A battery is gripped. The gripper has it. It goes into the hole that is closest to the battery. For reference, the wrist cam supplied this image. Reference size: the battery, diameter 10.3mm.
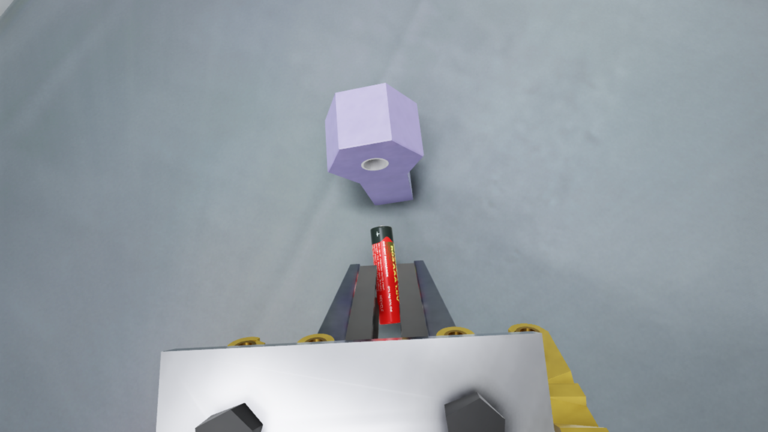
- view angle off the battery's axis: 78°
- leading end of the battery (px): (380, 226)
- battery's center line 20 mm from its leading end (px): (385, 268)
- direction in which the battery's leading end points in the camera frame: [-0.10, -0.97, 0.24]
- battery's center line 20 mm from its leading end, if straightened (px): (384, 268)
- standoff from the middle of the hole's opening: 32.2 mm
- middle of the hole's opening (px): (374, 164)

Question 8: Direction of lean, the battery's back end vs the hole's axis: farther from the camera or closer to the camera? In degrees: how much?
5° farther

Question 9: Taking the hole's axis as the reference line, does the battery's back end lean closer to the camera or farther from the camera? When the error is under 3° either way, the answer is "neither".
farther

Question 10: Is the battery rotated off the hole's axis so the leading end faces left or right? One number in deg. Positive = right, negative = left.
-1
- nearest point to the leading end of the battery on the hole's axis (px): (380, 226)
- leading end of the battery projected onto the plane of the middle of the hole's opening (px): (375, 164)
